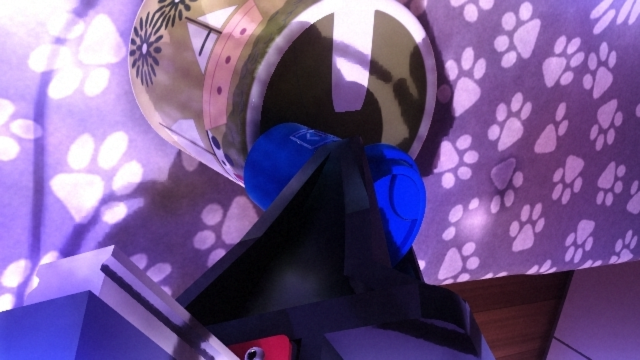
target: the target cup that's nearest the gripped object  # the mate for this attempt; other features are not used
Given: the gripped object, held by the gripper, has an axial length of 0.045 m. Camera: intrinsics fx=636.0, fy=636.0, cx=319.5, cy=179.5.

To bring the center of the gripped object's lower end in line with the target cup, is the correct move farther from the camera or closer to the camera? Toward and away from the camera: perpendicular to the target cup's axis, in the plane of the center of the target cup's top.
Farther

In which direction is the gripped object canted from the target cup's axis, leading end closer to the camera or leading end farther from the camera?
Closer

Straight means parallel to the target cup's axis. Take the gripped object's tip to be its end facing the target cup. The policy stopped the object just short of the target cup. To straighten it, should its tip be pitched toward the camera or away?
Its tip should be pitched away from the camera.

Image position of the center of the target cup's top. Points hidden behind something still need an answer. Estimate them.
[349, 110]

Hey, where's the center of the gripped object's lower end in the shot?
[278, 164]

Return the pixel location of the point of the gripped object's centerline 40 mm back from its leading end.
[370, 217]

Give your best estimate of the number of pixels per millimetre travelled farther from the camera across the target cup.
2.4

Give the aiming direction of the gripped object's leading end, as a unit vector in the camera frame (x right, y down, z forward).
[-0.64, -0.36, 0.68]

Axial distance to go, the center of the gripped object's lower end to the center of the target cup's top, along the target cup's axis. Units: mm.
4.5 mm

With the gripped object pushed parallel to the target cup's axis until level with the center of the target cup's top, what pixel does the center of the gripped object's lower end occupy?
[271, 159]

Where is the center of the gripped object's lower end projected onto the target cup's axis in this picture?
[357, 113]
